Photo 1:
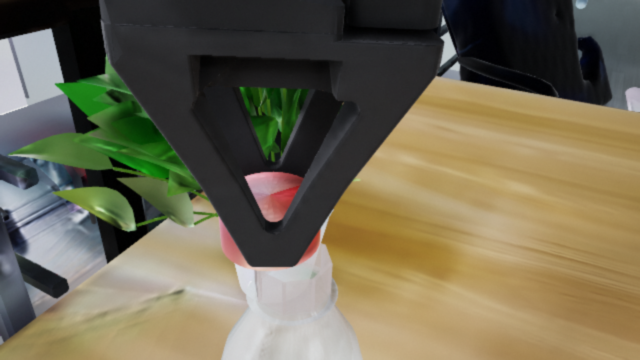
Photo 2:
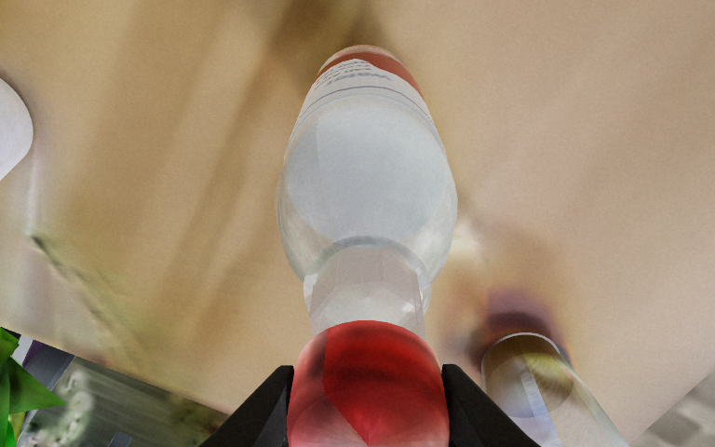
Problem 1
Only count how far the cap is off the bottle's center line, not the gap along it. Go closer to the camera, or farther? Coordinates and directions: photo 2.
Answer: Closer.
